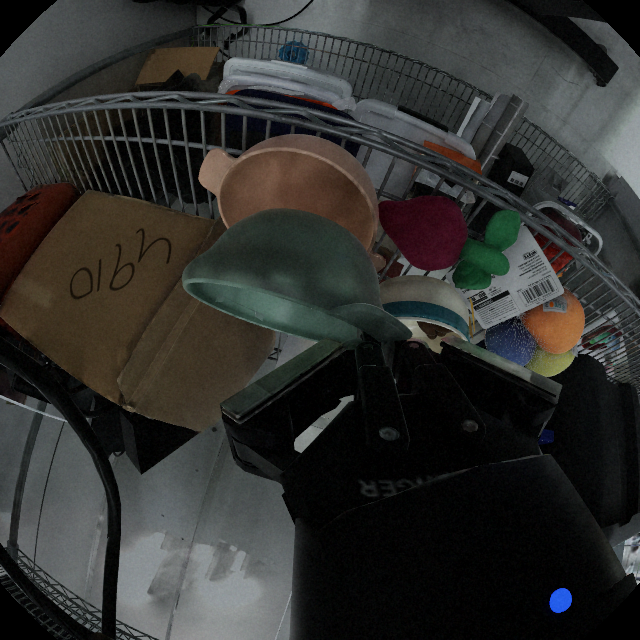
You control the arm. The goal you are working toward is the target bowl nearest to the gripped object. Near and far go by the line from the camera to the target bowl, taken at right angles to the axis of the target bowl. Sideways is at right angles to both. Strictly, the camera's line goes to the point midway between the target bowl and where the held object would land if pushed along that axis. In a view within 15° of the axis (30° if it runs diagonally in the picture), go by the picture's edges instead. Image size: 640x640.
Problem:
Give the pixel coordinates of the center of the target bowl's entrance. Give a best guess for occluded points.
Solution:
[292, 222]
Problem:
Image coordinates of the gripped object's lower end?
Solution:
[306, 243]
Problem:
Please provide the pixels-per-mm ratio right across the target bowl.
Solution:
1.4
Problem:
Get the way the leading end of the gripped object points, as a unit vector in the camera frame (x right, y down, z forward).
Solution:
[0.27, -0.95, 0.18]
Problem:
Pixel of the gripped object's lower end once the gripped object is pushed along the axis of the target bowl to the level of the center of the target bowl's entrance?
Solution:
[316, 217]
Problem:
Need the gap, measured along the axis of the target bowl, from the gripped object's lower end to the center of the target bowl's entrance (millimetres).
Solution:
26 mm
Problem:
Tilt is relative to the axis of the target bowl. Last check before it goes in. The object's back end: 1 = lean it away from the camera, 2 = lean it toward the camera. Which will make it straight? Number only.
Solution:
2
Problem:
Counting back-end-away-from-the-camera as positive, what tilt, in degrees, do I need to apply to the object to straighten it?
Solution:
-17 degrees
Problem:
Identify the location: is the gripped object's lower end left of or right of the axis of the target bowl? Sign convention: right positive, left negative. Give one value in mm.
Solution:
14
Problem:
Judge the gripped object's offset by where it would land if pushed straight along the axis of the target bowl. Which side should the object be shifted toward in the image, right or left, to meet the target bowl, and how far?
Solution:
Left, 14 mm
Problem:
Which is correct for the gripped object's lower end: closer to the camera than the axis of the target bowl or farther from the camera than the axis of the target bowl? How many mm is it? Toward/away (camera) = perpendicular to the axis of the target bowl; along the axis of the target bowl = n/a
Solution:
closer, 14 mm
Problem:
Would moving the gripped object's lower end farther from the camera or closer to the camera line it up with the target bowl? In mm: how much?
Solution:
farther, 14 mm
